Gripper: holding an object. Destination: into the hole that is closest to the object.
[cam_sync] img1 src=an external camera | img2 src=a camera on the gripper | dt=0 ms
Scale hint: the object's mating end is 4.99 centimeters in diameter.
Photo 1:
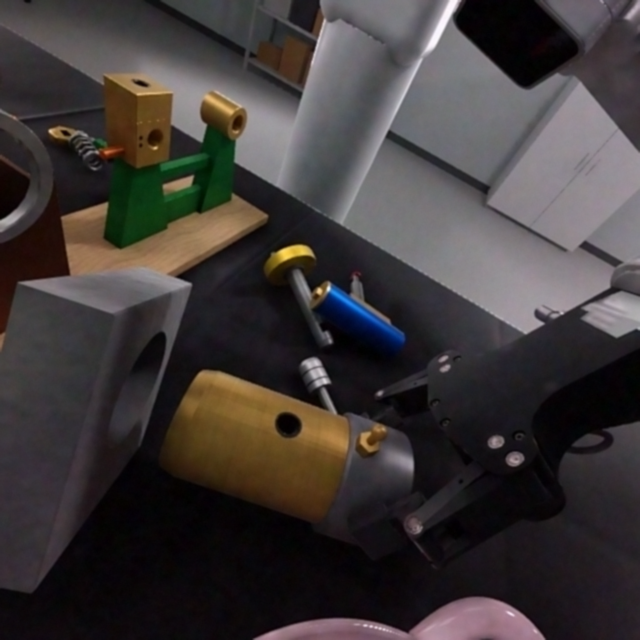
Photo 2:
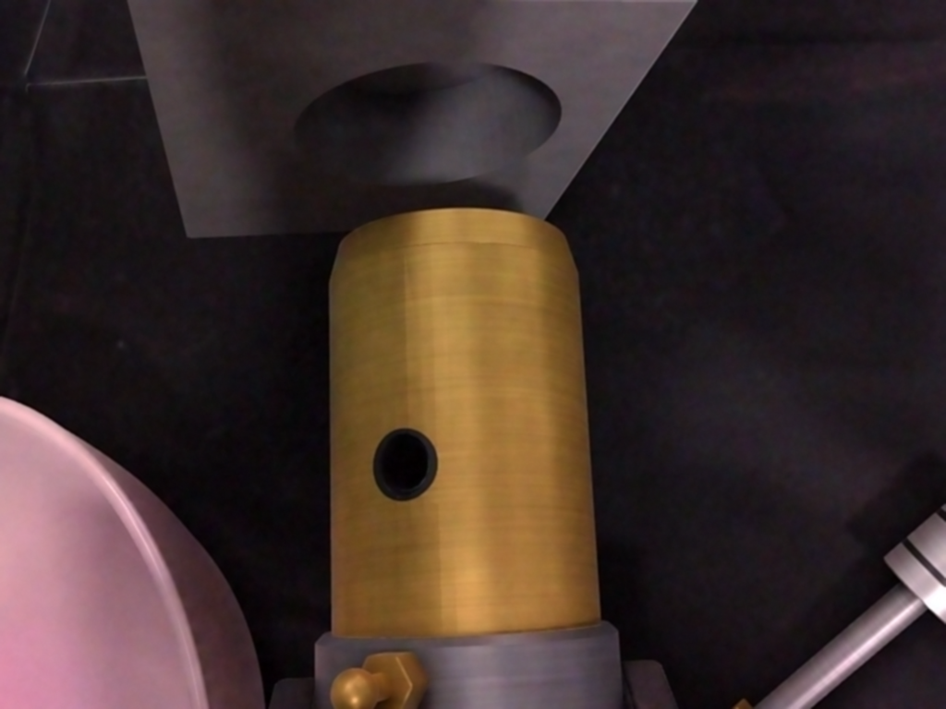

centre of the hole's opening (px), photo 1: [140, 387]
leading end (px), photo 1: [183, 415]
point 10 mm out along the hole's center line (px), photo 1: [162, 393]
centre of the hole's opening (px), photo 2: [428, 131]
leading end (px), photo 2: [452, 248]
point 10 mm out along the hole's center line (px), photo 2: [433, 178]
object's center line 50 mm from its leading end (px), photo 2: [461, 495]
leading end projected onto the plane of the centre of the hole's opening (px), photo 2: [441, 152]
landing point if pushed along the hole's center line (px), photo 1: [138, 402]

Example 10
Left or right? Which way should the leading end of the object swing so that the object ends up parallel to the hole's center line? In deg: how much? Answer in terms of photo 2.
left, 4°

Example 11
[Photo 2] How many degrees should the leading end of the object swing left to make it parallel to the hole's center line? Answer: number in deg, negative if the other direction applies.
4

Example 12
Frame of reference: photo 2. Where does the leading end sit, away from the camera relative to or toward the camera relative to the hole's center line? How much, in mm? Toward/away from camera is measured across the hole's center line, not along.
away, 10.5 mm

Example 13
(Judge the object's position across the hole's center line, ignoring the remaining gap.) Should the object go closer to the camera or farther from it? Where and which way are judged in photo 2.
Closer

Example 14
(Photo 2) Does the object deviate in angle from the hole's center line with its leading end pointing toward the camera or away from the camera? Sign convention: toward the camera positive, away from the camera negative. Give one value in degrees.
0
